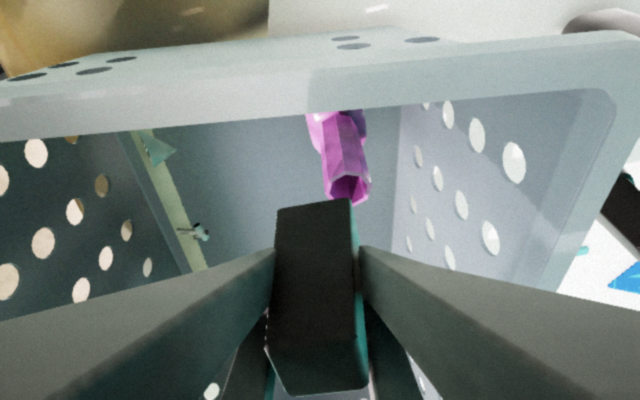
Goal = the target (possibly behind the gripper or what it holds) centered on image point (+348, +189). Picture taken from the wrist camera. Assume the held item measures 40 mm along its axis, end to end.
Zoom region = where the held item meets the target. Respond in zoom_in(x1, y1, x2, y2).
zoom_in(190, 60, 520, 390)
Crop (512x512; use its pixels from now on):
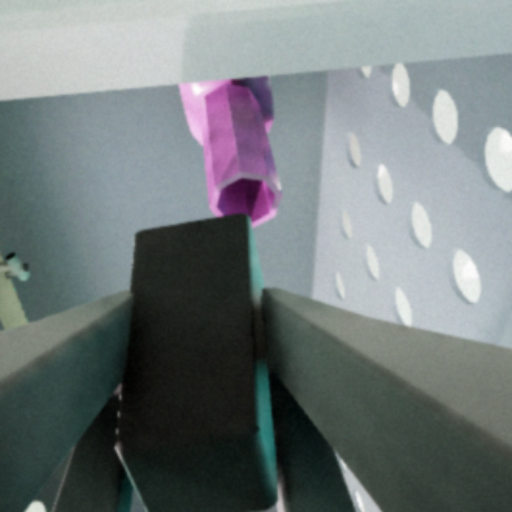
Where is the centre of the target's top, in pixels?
[245, 201]
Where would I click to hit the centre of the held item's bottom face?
[202, 267]
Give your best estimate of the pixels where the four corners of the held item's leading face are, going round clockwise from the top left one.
[132, 231], [249, 211], [267, 301], [161, 317]
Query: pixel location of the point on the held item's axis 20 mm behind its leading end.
[201, 354]
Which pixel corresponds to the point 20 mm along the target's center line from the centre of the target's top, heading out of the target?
[258, 270]
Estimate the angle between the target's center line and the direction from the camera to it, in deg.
38.9
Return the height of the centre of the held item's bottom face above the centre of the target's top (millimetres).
22.0
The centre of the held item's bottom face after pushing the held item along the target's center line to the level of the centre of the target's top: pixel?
[196, 190]
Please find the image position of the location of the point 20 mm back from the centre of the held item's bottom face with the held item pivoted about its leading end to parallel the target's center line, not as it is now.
[209, 364]
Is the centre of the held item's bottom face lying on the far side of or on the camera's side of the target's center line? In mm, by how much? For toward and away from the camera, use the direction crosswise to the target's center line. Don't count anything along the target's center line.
4.4 mm to the camera's side
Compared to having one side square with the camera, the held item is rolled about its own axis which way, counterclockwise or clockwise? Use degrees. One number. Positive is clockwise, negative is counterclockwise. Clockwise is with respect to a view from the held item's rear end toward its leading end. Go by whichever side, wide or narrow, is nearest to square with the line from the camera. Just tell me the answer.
-12.7
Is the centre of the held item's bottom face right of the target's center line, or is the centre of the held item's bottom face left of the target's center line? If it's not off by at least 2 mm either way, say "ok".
Left
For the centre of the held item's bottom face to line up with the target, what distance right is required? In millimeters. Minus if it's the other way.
9.6
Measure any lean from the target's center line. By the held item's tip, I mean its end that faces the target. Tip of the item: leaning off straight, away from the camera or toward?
Away
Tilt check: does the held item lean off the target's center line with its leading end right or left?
Right
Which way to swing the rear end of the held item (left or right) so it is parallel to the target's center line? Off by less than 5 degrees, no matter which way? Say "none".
none
